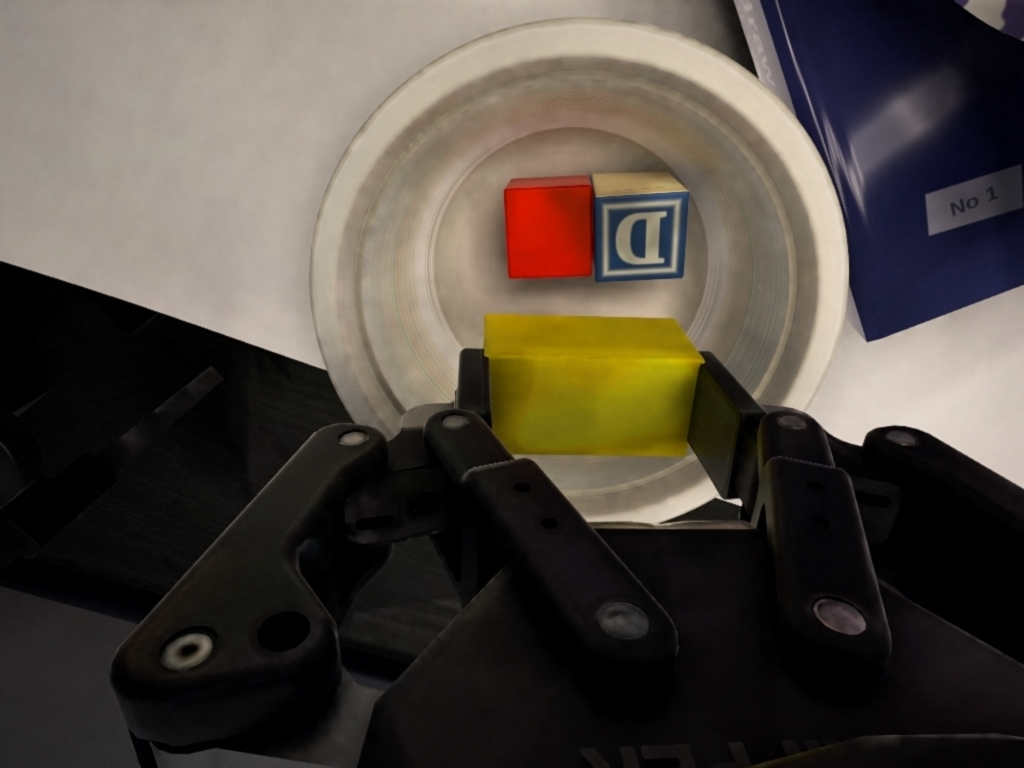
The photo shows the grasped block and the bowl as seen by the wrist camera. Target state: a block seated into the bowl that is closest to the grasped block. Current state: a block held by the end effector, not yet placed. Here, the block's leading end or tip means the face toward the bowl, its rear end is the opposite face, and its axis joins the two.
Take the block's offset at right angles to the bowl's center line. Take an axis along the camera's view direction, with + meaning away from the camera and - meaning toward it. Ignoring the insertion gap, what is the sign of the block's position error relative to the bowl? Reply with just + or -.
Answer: +
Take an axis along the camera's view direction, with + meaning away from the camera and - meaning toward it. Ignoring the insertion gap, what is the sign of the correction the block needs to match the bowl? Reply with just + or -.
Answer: -
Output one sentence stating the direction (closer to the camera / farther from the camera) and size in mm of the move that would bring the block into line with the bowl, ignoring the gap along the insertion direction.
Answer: Move it 10.7 mm closer to the camera.
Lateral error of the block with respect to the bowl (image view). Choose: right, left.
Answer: Right
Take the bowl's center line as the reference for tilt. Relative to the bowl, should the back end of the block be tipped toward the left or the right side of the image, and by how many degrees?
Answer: Toward the left side, 6 degrees
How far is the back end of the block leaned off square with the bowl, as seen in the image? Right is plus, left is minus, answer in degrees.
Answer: 6°
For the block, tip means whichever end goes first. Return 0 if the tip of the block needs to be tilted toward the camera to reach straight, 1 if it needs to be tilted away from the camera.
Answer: 1
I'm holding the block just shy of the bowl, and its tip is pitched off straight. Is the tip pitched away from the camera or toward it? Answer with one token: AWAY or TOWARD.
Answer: TOWARD
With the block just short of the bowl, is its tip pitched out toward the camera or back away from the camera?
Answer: Out toward the camera
